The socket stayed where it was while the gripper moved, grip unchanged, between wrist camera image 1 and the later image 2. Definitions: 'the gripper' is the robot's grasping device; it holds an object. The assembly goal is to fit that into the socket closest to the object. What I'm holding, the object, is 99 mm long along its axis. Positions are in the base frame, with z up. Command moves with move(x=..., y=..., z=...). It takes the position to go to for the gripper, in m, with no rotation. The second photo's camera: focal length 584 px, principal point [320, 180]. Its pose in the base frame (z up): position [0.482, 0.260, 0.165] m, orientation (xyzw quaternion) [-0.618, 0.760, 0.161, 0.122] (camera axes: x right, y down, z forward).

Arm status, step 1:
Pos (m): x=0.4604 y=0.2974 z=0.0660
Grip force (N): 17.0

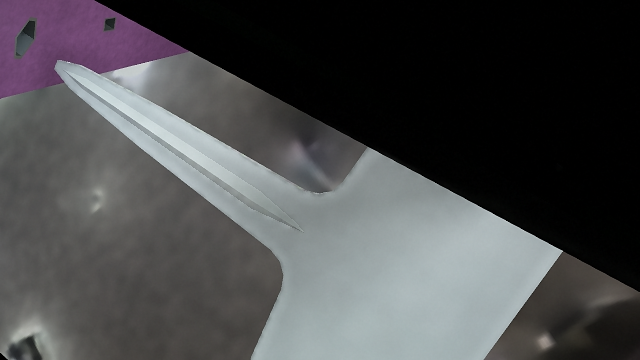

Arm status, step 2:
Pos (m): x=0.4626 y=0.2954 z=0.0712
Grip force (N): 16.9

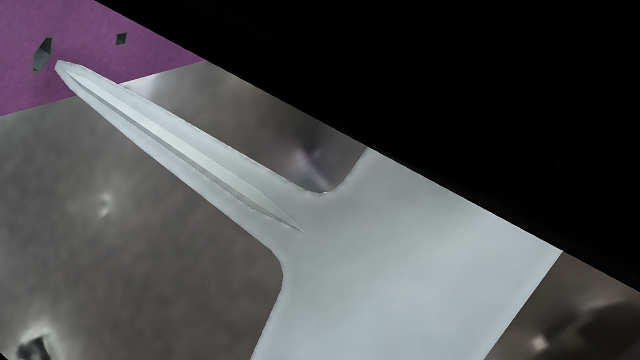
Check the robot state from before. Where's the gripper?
x=0.4626 y=0.2954 z=0.0712

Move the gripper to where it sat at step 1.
move(x=0.4604, y=0.2974, z=0.0660)
